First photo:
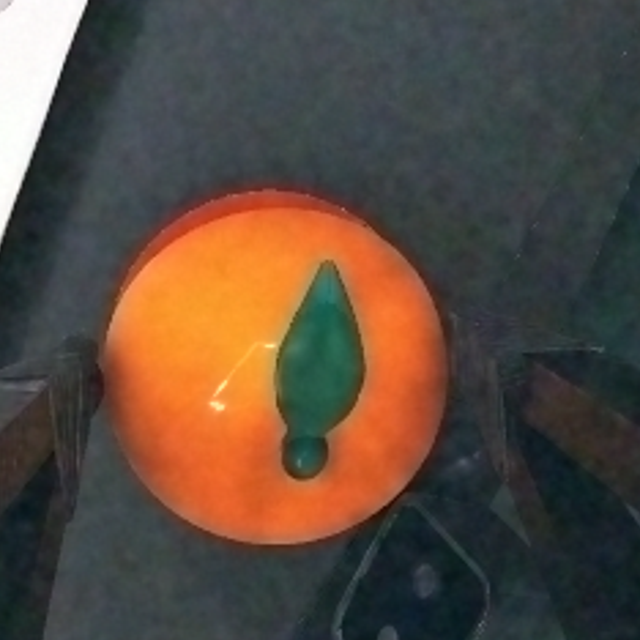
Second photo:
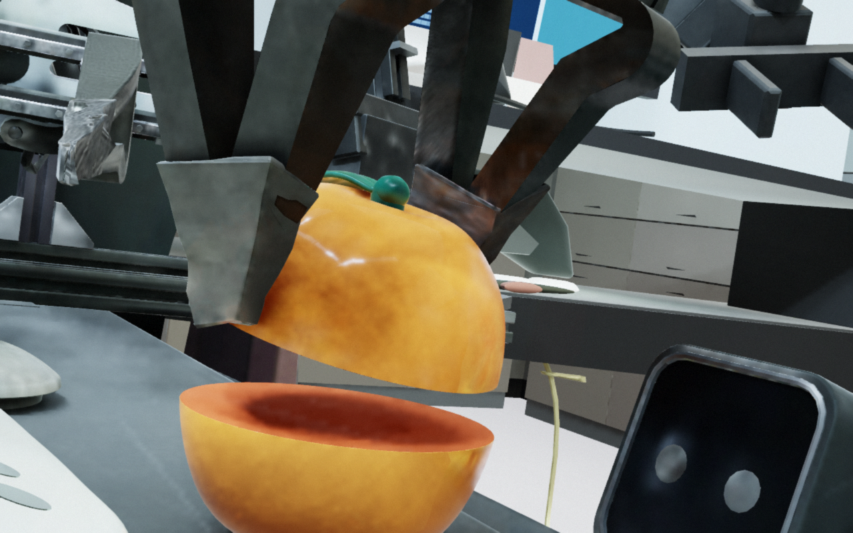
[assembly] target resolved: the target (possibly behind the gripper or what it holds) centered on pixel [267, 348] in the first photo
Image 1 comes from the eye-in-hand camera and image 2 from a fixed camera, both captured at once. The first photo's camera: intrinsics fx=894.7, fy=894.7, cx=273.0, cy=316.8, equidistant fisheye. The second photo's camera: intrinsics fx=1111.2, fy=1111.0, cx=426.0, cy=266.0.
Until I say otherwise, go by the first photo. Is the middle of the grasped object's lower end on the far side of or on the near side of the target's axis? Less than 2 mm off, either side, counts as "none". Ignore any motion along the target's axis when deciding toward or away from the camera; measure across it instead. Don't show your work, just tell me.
none

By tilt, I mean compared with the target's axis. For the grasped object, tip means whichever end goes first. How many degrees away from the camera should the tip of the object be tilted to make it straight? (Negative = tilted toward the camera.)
11°

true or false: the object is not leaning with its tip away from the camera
true

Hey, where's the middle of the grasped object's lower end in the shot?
[274, 369]

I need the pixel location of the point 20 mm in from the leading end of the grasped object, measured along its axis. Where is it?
[289, 430]

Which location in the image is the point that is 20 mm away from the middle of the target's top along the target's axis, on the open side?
[278, 381]

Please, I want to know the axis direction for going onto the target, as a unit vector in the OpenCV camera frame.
[-0.09, -0.25, 0.96]

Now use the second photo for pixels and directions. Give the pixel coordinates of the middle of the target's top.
[338, 413]

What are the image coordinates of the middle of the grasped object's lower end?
[347, 338]

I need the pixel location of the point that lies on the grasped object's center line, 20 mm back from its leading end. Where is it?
[379, 239]

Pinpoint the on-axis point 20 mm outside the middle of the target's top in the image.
[353, 310]

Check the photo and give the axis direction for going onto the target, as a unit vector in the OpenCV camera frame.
[-0.14, 0.99, 0.04]

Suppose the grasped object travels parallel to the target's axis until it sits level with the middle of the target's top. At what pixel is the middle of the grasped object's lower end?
[337, 412]

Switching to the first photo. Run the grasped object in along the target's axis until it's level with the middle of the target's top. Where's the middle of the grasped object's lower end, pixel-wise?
[267, 346]
